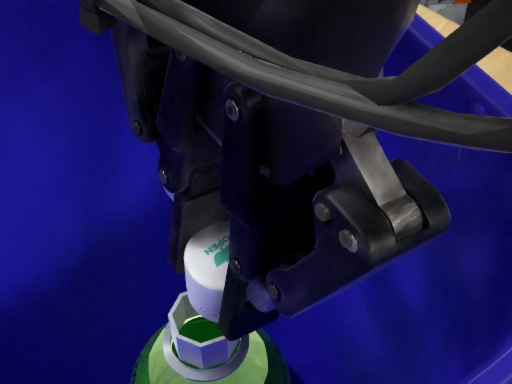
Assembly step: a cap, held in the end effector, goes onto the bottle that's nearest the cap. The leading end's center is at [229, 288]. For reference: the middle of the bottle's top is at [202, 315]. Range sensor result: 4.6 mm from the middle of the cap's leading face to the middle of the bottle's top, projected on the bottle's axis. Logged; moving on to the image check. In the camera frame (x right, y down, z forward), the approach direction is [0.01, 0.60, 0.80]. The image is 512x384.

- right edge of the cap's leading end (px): [271, 284]
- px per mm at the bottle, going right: 2.8
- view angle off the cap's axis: 34°
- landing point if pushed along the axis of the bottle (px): [229, 295]
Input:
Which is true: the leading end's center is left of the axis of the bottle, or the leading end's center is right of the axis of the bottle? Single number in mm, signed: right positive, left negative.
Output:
10
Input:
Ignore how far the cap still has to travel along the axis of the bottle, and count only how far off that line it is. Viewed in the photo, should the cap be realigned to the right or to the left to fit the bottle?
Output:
Left
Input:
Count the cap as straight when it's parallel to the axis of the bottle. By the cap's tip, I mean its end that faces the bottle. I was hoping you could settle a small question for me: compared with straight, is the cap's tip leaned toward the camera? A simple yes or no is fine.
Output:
Yes
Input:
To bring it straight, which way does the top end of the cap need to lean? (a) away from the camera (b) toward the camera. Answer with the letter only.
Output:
b
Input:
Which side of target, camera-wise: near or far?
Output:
Far.
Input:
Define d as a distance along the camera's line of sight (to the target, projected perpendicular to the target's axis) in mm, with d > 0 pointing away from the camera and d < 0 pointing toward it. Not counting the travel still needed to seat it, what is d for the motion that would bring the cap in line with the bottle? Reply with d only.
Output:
-7
